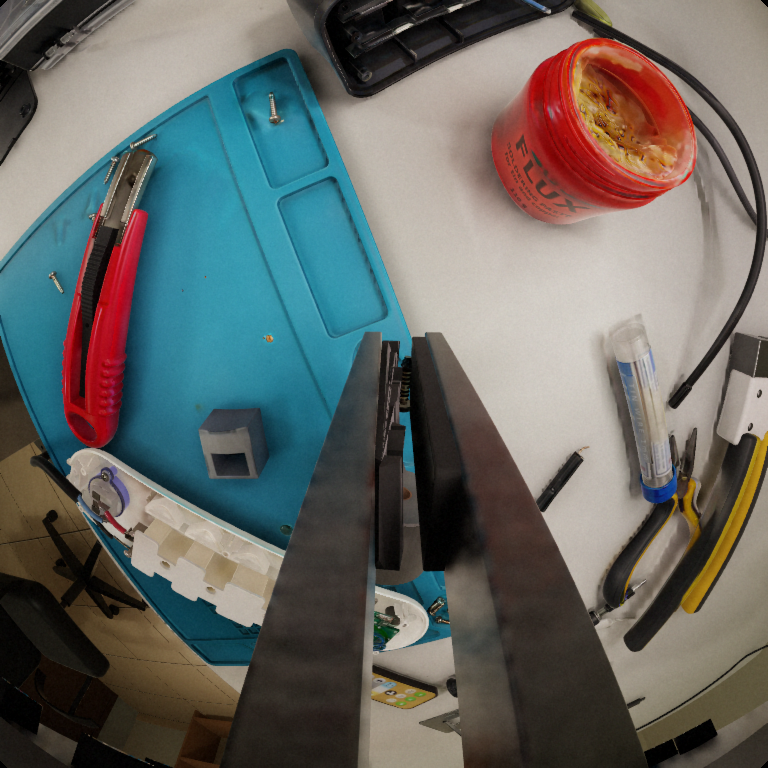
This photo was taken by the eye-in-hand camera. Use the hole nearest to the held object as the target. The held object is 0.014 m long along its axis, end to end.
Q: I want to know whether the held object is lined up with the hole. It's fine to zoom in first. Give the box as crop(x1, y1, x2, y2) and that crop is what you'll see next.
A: crop(260, 320, 470, 530)
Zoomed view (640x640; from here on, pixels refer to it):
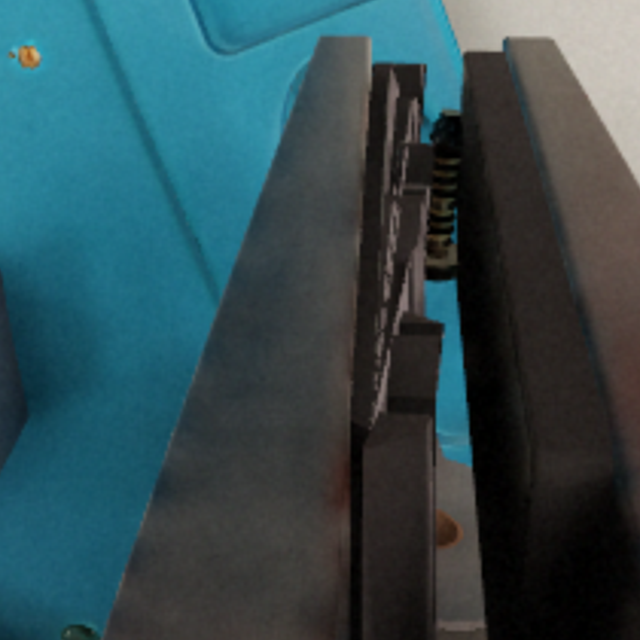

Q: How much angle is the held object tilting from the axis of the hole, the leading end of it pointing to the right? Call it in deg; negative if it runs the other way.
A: 4

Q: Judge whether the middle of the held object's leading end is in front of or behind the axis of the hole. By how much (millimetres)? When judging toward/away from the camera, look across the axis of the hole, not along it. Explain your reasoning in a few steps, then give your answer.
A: Leading end at [431, 272], hole at [419, 525]
Gap along the axis ≈ 20.6 mm
Pushed straight in, it lands at [377, 495]
Its miss has a component of 19.5 px away from the viewer
Scale that way ≈ 6.1 px/mm
Offset = 19.5 / 6.1 = 3.2 mm
Answer: 3.2 mm behind

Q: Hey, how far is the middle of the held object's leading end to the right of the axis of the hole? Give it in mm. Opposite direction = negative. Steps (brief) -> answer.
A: Leading end at [431, 272], hole at [419, 525]
Gap along the axis ≈ 20.6 mm
Pushed straight in, it lands at [377, 495]
Its miss has a component of 47.3 px to the left
Scale that way ≈ 11.97 px/mm
Offset = 47.3 / 11.97 = 4.0 mm
Answer: -4.0

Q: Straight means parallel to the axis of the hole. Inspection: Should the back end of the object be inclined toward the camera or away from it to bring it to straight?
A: The back end should be inclined 12° away from the camera.

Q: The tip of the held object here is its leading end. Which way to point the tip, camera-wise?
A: Toward the camera.

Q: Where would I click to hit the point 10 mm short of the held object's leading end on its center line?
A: [448, 157]

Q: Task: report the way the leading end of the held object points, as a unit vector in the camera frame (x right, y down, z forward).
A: [-0.11, 0.88, 0.46]

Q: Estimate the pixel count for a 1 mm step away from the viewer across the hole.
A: 6.3

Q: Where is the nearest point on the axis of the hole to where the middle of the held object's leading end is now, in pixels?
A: [477, 298]

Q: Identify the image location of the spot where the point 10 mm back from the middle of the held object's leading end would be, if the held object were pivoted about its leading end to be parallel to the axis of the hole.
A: [459, 150]
